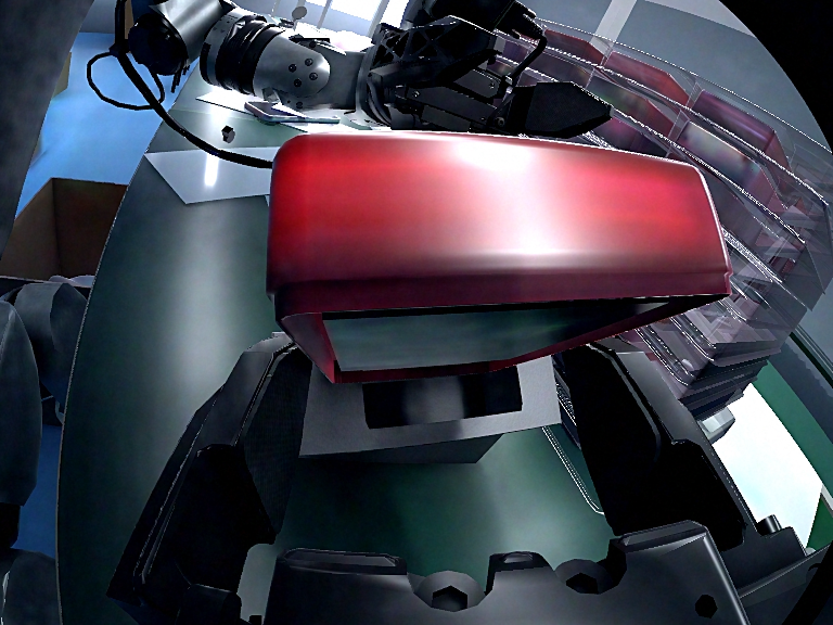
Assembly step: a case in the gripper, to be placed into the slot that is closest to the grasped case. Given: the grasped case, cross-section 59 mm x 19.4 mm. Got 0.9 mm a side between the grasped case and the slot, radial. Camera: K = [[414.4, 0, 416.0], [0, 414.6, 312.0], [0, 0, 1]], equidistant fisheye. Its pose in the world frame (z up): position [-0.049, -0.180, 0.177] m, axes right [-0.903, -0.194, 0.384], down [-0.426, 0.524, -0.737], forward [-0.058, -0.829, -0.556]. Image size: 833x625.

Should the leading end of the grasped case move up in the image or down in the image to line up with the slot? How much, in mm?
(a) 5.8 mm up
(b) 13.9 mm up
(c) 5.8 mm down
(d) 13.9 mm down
d

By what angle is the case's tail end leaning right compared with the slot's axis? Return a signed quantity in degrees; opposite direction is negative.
-3

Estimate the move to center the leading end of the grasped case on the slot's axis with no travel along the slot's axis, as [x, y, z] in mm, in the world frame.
[-18.2, 6.1, -4.3]

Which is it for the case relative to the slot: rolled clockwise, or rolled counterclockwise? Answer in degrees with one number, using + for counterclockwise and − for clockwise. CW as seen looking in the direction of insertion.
-1

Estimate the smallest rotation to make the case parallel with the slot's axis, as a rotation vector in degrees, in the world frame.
[5, -1, 1]

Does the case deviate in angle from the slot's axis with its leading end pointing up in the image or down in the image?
up

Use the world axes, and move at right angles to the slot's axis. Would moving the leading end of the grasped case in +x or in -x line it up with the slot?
-x

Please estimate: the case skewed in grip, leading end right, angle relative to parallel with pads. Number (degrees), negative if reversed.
-7

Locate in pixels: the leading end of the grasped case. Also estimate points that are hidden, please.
(410, 352)

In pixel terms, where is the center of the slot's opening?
(445, 392)

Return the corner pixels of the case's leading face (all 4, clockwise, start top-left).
(330, 330), (482, 322), (487, 372), (333, 383)

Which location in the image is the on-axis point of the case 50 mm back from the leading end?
(437, 325)

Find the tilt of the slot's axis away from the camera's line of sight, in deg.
17°

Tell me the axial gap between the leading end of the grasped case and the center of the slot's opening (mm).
2.9 mm

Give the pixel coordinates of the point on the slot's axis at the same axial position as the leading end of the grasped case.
(448, 391)

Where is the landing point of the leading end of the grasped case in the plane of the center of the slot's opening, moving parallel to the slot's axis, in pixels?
(409, 354)

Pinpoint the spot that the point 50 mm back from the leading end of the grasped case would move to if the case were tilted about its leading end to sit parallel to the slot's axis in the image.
(448, 311)
